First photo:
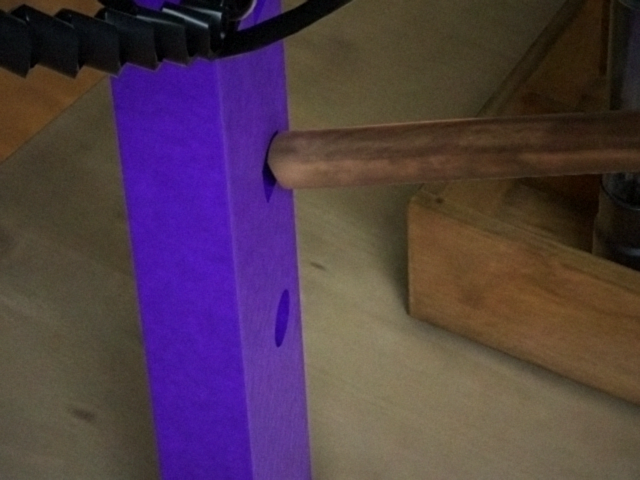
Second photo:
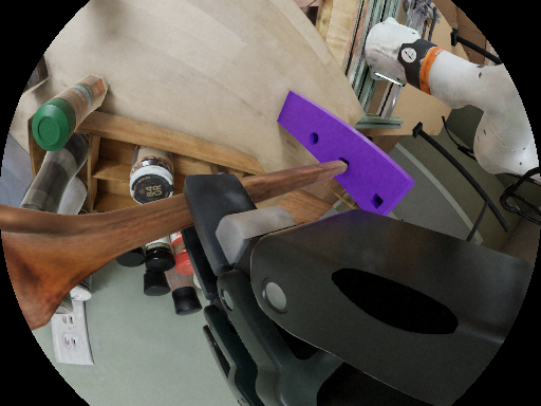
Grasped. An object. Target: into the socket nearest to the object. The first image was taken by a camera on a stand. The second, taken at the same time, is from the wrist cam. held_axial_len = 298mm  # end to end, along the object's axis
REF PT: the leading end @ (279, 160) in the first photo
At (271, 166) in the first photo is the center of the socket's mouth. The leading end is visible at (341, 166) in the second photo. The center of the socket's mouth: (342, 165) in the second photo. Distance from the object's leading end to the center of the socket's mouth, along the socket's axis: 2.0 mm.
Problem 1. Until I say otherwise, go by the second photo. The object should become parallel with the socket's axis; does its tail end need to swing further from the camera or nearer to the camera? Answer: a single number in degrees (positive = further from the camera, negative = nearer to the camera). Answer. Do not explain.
17.4
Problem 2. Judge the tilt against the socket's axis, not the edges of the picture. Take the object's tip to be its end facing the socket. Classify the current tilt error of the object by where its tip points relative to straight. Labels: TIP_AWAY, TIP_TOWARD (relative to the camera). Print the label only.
TIP_AWAY
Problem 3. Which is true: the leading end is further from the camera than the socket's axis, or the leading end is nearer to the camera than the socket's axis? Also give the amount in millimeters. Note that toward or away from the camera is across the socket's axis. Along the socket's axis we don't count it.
Nearer, 0.7 mm
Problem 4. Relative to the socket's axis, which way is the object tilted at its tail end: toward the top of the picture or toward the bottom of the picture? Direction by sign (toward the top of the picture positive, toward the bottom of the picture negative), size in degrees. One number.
-5.4
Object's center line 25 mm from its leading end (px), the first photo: (364, 156)
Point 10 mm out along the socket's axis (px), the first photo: (307, 171)
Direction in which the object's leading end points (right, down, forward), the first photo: [-0.89, 0.02, 0.45]
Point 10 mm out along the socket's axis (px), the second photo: (337, 164)
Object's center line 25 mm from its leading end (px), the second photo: (334, 168)
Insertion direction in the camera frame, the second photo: [0.84, -0.09, 0.54]
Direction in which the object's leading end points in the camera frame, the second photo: [0.64, -0.24, 0.73]
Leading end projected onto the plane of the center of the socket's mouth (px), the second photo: (342, 166)
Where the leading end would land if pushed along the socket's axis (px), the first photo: (272, 159)
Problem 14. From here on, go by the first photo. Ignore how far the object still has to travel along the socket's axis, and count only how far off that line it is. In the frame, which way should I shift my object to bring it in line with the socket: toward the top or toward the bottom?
bottom
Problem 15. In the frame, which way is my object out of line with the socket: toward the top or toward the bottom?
top
